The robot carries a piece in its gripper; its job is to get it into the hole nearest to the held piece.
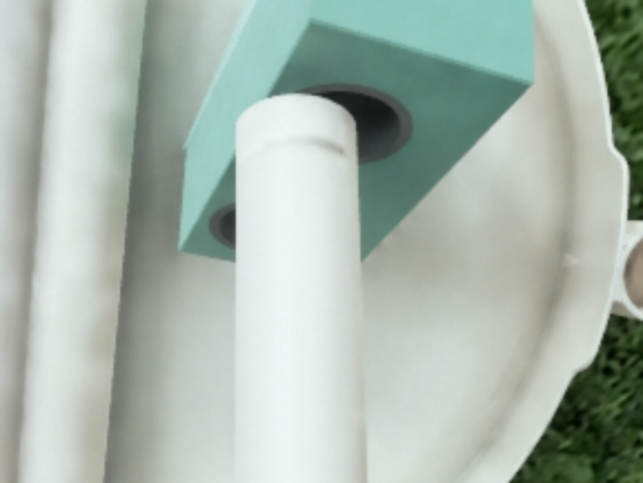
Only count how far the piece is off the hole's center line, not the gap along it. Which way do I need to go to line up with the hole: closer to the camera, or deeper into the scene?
Deeper into the scene.

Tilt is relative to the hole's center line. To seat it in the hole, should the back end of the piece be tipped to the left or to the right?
left

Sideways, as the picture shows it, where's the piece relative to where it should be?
Too far left

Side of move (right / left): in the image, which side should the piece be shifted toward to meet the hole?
Right
